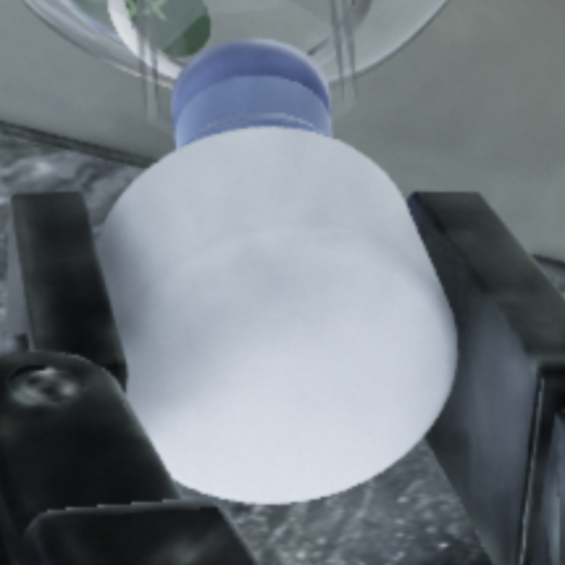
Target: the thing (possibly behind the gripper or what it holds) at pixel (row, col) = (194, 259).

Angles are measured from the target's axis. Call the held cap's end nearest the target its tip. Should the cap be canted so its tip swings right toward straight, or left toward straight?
Right
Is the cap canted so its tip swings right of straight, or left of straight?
Left
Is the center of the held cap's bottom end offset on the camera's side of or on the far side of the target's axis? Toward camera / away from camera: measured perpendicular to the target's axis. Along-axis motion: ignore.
camera's side
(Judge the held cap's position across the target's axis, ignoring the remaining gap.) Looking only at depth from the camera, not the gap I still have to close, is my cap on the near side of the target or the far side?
It's on the near side.
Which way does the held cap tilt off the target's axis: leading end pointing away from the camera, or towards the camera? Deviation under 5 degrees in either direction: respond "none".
away
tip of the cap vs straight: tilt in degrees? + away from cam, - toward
+12.6°
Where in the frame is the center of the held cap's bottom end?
[252, 264]
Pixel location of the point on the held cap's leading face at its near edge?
[235, 128]
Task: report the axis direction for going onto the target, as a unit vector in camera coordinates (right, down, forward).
[0.06, -0.66, 0.75]
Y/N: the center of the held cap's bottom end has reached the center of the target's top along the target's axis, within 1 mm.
no
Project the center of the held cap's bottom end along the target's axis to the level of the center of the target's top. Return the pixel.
[244, 170]
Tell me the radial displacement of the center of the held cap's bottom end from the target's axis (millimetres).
4.0 mm
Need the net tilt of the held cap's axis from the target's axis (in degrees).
14.5 degrees
